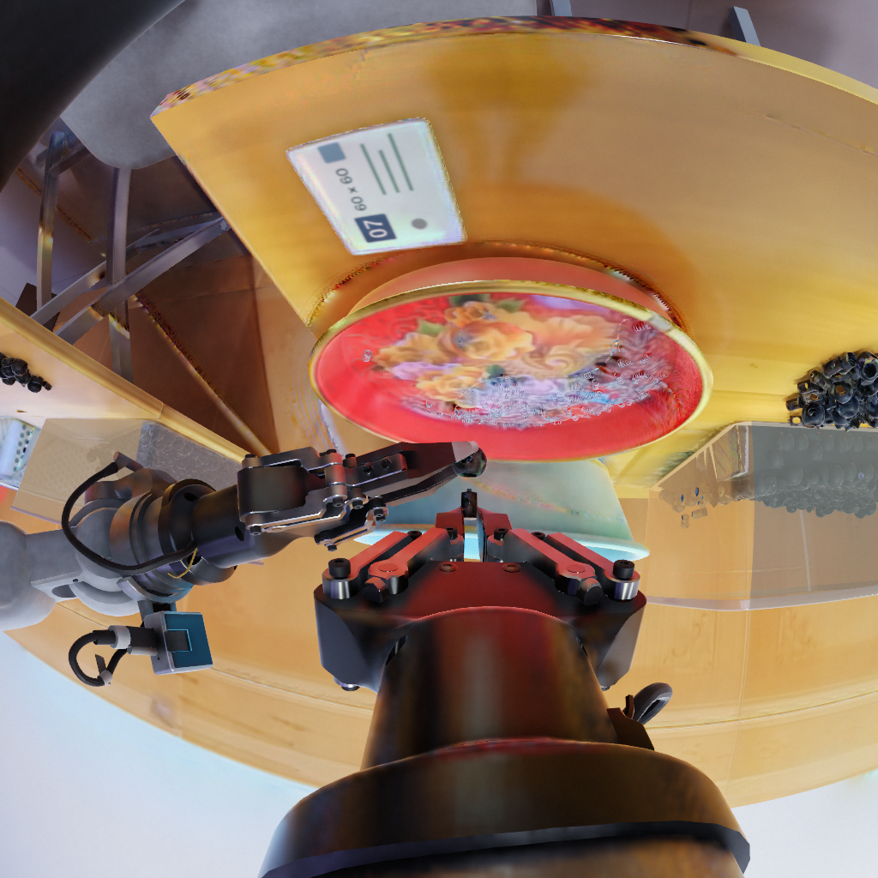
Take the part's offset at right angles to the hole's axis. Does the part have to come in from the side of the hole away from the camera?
Yes
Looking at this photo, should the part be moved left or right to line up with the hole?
It should be moved left.
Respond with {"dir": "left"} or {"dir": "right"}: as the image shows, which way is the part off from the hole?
{"dir": "right"}
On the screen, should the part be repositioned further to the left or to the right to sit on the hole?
It should be repositioned further to the left.
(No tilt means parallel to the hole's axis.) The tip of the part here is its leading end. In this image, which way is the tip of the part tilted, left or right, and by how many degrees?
Left, 4 degrees
